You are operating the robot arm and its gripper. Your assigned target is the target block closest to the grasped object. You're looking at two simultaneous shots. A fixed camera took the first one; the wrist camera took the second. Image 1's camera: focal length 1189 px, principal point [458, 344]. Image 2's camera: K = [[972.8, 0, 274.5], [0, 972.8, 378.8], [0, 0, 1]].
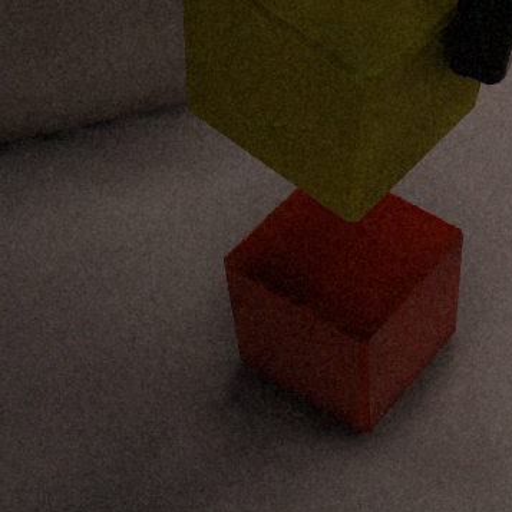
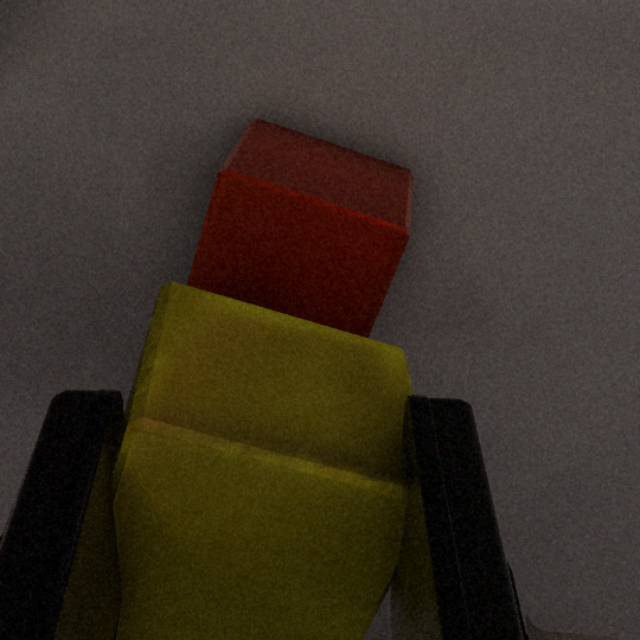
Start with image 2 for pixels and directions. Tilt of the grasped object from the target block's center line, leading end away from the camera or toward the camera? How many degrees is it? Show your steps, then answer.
If it were straight, the grasped object would be seen about 34° from end-on
It's seen about 36° from end-on
Its tail end leans 36 - 34 = 2° away from the camera, so its leading end points toward the camera
Answer: toward, 2°
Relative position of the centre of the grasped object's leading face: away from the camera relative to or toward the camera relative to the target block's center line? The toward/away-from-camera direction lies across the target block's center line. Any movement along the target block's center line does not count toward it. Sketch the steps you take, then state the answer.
Image 2: leading end at [251, 411], target block at [286, 286]
Image 1: leading end at [334, 107], target block at [344, 243]
Let g be the gap along the axis, d the offset away from image 2's camera, and s the offset to the right in image 2
s ≈ 0.7 mm
In image 2 it looks 16.0 mm out along the axis: 0.44 g + 0.9 d - 0.01 s = 16.0
In image 1 it looks 19.4 mm out along the axis: 0.65 g - 0.6 d - 0.46 s = 19.4
Solving: g = 32.2 mm, d = 2.0 mm
Answer: away
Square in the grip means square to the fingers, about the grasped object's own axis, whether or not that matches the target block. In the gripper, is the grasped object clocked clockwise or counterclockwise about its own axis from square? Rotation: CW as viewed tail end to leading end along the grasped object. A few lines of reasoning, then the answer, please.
Across its leading end, its midline runs from [132, 379] to [365, 442]
Square in the fingers, that would run from [129, 407] to [373, 415]
So it's rolled about 16° clockwise
Answer: clockwise
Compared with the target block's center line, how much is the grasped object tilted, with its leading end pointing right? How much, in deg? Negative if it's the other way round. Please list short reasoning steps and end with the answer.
Leading end at [251, 411]
20 mm back along its center line: [246, 520]
If it were straight, that would be at [220, 511]
The difference has a component of 27.4 px right
At about 9.36 px/mm, that's 27.4 / 9.36 = 2.9 mm
Its tail end leans asin(2.9 / 20) = 8° that way, so its leading end points left
Answer: -8
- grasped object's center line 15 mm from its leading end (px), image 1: [342, 30]
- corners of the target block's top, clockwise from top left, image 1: [217, 259], [326, 154], [468, 228], [365, 344]
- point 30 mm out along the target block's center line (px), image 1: [339, 108]
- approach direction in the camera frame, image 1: [-0.05, 0.59, 0.81]
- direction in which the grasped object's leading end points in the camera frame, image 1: [-0.16, 0.50, 0.85]
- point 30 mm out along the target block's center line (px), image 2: [253, 387]
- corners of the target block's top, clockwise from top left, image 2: [217, 166], [413, 231], [347, 395], [171, 336]
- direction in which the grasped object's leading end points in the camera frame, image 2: [0.01, -0.55, 0.83]
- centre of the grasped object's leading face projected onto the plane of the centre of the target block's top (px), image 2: [287, 300]
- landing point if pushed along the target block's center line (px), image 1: [341, 253]
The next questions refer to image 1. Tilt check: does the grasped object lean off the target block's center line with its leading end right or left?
left
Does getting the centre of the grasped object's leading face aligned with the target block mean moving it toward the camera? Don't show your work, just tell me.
no
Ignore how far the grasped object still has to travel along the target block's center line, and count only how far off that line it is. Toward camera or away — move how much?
2.1 mm away from the camera.
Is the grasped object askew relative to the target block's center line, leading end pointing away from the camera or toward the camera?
away
